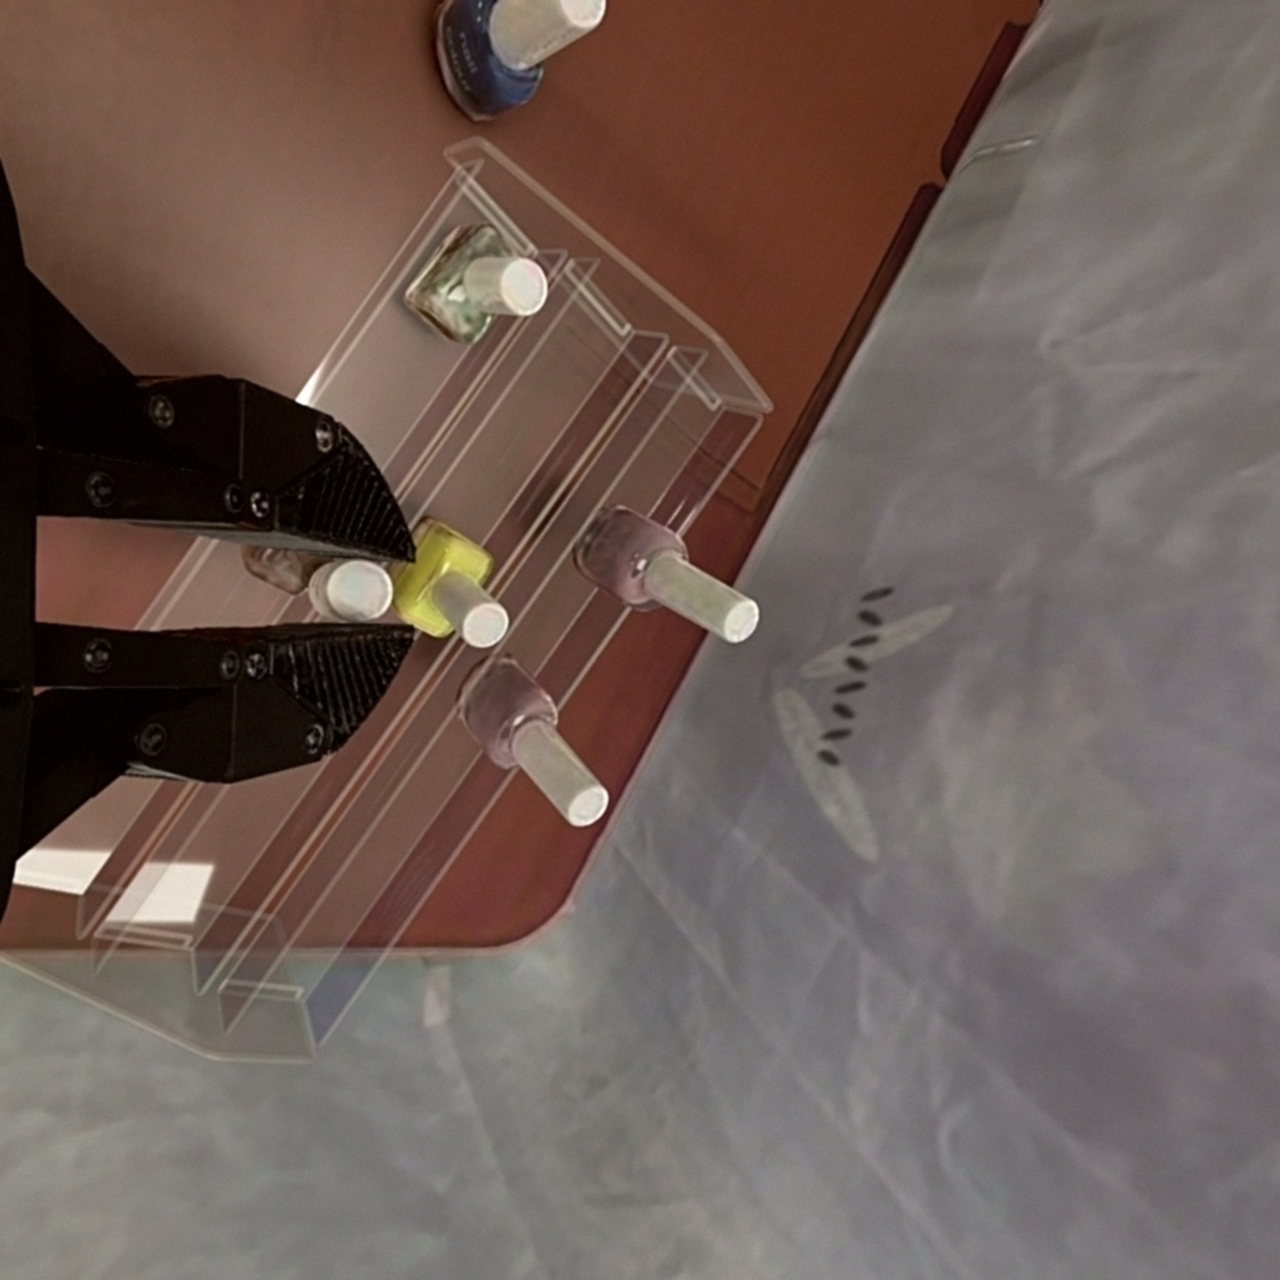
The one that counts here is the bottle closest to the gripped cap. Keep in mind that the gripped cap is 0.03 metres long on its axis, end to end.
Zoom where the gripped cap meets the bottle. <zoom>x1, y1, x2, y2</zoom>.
<zoom>210, 490, 440, 720</zoom>
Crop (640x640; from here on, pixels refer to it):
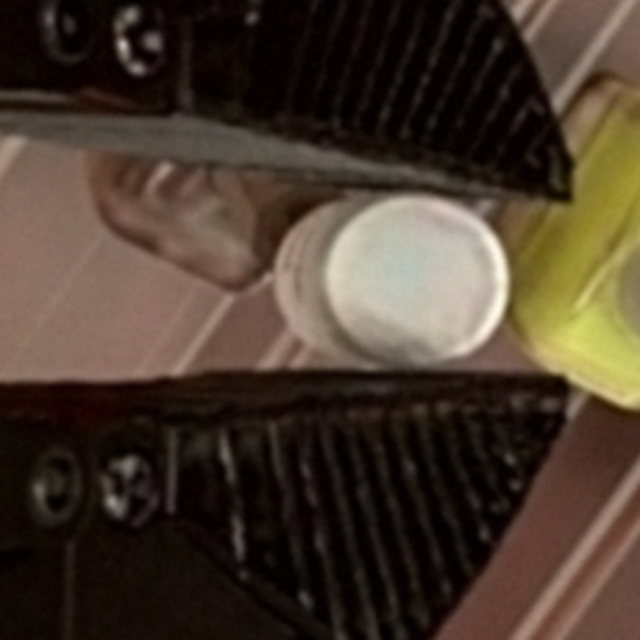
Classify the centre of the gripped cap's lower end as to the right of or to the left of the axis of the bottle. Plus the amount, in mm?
right, 1.1 mm
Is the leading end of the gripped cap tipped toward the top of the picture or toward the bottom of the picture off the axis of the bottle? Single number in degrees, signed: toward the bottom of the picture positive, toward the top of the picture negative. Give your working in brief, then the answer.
Leading end at [362, 281]
30 mm back along its center line: [416, 280]
If it were straight, that would be at [437, 395]
The difference has a component of 108.0 px toward the top of the picture
At about 10.48 px/mm, that's 108.0 / 10.48 = 10.3 mm
Its tail end leans asin(10.3 / 30) = 20° that way, so its leading end points toward the bottom of the picture
Answer: 20
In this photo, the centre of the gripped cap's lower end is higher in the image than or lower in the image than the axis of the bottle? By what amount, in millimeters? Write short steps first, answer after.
Leading end at [362, 281], bottle at [310, 238]
Gap along the axis ≈ 23.6 mm
Pushed straight on, it lands at [314, 208]
Its miss has a component of 28.6 px toward the top of the picture
Scale that way ≈ 8.73 px/mm
Offset = 28.6 / 8.73 = 3.3 mm
Answer: higher, 3.3 mm
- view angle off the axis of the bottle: 21°
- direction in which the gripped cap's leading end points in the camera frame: [-0.52, -0.06, 0.85]
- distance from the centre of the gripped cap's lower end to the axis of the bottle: 3.5 mm
